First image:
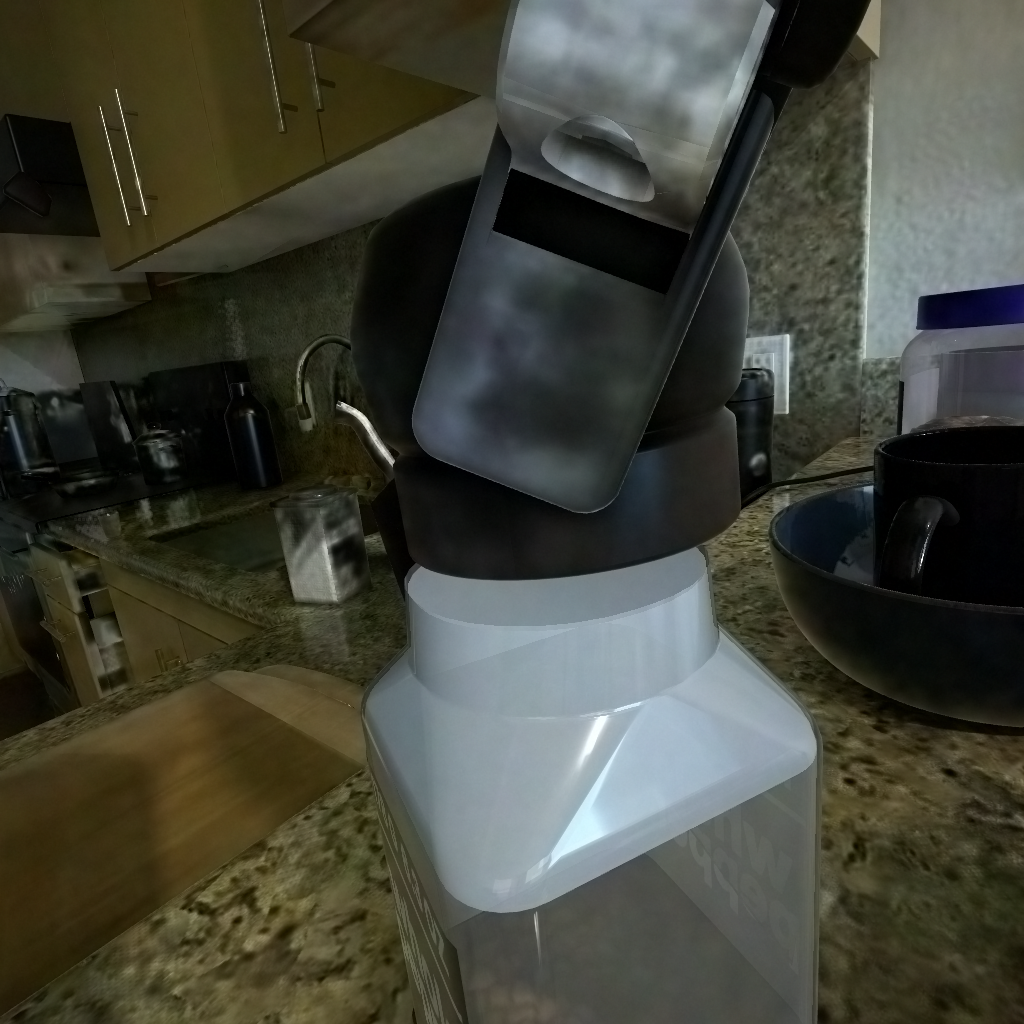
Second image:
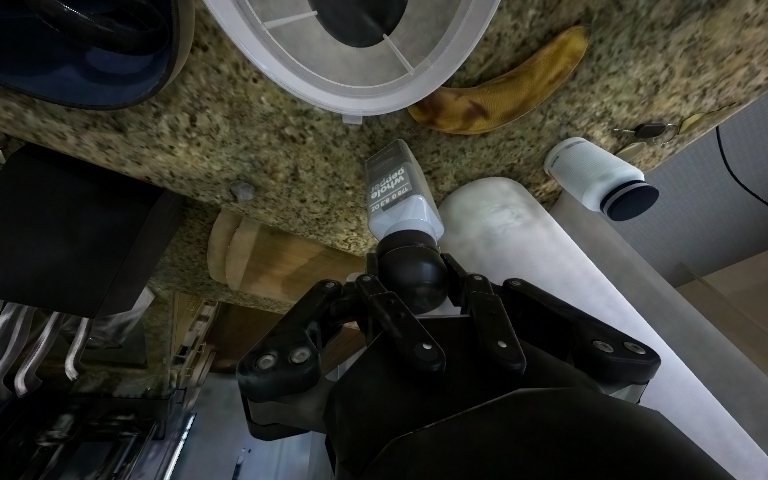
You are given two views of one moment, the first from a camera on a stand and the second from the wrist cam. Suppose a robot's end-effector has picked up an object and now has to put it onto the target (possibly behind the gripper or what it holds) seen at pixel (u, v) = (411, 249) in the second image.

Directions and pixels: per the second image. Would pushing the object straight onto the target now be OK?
Not yet. Swing the object's tail end 2 degrees nearer to the camera, pivoting on its leading end. Move the object 4.5 mm to the right and 3.5 mm further from the camera. Then guide it straight on.
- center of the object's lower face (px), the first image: (570, 523)
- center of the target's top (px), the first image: (553, 560)
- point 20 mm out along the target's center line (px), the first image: (538, 419)
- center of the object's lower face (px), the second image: (405, 250)
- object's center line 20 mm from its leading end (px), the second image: (409, 272)
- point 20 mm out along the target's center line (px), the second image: (415, 269)
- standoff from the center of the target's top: 3.6 mm
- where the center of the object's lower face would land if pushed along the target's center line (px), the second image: (405, 247)
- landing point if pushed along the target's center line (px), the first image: (572, 547)
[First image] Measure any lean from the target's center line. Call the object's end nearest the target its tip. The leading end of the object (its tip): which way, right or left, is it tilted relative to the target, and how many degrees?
Right, 3°
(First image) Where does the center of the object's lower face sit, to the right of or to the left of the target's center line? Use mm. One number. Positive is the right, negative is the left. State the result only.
2.9
